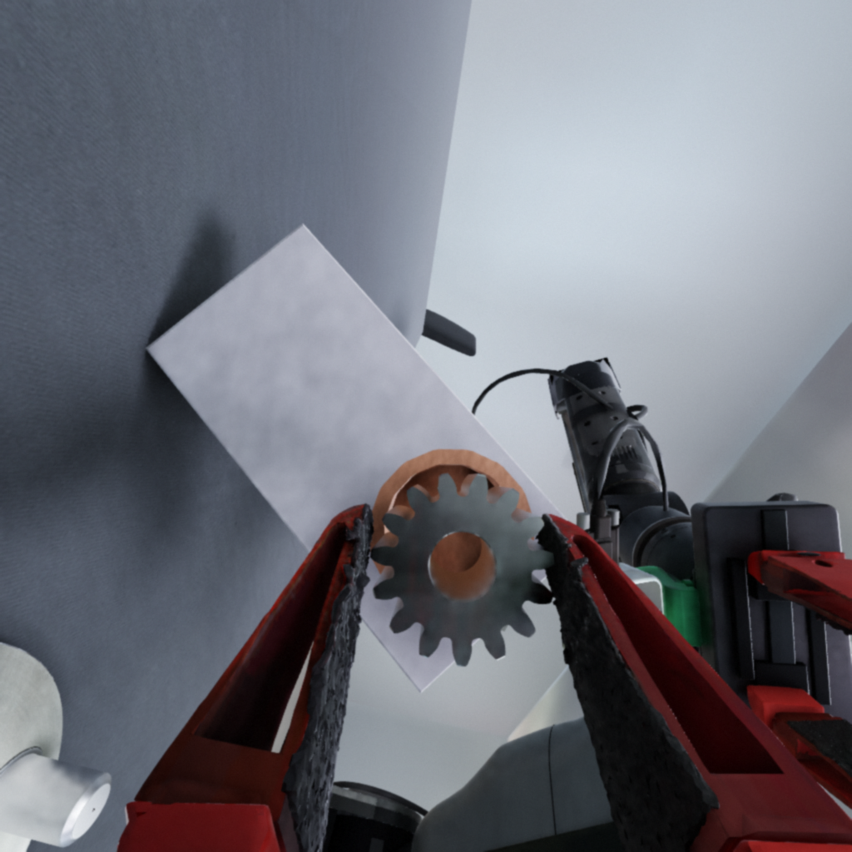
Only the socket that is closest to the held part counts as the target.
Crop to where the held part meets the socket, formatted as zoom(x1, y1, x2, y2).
zoom(360, 380, 620, 640)
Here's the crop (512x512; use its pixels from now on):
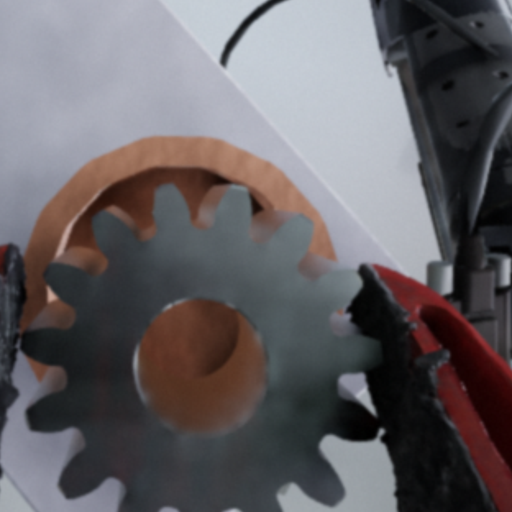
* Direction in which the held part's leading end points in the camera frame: [0.02, 0.14, 0.99]
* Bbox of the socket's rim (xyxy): [48, 165, 312, 436]
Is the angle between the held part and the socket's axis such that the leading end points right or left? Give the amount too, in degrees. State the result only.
Right, 0.4 degrees
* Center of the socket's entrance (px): [180, 298]
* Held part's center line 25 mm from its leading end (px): [201, 366]
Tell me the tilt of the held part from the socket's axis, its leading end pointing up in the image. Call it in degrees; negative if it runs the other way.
-1.5
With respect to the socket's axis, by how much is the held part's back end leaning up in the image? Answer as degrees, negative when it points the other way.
1.5
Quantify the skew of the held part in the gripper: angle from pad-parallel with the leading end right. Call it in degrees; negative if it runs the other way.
0.9
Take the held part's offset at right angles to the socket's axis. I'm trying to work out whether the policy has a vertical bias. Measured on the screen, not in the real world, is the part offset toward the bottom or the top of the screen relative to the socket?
Bottom
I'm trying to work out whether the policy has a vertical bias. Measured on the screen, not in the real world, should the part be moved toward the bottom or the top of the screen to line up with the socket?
Top
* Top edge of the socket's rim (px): [179, 164]
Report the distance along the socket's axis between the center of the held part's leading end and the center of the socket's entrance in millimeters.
Unclear when looking along the axis: about 6 to 19 mm. A side view would help.
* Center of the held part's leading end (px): [188, 326]
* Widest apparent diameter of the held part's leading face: 292 px
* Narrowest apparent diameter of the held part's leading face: 279 px
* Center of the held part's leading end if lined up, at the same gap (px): [183, 310]
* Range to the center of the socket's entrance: 12.3 cm
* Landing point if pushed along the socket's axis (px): [184, 313]
